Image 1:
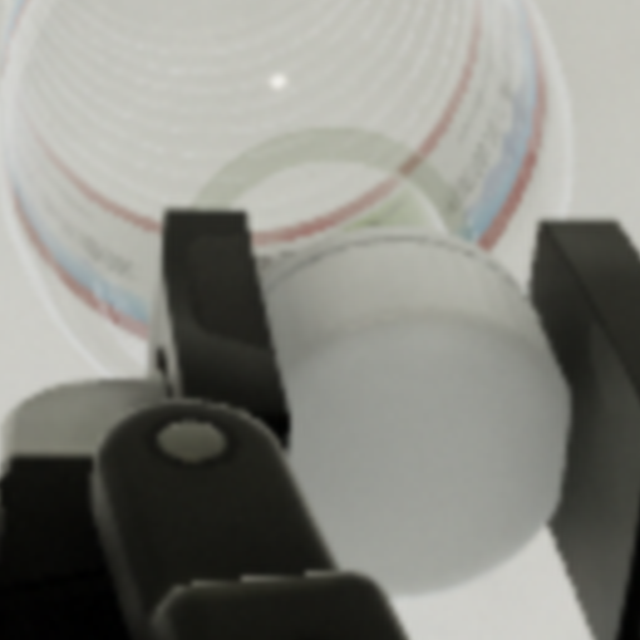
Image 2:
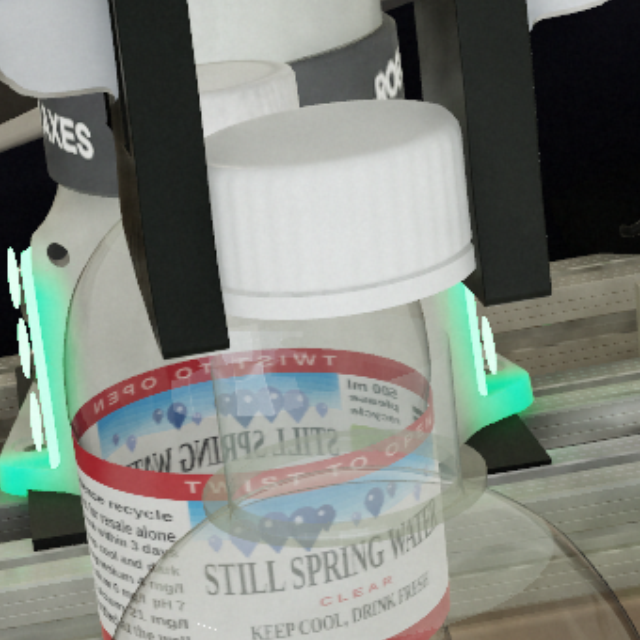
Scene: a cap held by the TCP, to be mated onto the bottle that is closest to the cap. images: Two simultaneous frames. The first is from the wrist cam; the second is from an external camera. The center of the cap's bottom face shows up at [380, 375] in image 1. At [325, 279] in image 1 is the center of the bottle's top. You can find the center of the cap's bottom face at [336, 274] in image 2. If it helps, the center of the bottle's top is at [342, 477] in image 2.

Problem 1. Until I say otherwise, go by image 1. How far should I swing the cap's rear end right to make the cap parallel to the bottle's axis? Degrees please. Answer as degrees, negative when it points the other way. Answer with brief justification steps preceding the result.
Leading end at [380, 375]
10 mm back along its center line: [399, 433]
If it were straight, that would be at [400, 433]
The difference has a component of 1.3 px left
At about 12.46 px/mm, that's 1.3 / 12.46 = 0.1 mm
Its rear end leans asin(0.1 / 10) = 1° that way, so its leading end points right
=> 1
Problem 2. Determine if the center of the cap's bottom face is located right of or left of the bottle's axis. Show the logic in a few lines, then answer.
Leading end at [380, 375], bottle at [325, 279]
Gap along the axis ≈ 21.5 mm
Pushed straight on, it lands at [343, 270]
Its miss has a component of 20.0 px right
Scale that way ≈ 10.59 px/mm
Offset = 20.0 / 10.59 = 1.9 mm
=> right
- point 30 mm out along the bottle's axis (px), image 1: [375, 434]
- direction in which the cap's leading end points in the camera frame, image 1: [-0.01, -0.33, 0.95]
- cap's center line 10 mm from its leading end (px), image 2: [325, 178]
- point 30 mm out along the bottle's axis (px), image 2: [312, 197]
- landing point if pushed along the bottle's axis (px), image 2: [356, 471]
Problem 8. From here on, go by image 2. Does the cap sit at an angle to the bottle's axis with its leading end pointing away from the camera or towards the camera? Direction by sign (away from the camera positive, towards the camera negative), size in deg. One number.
0
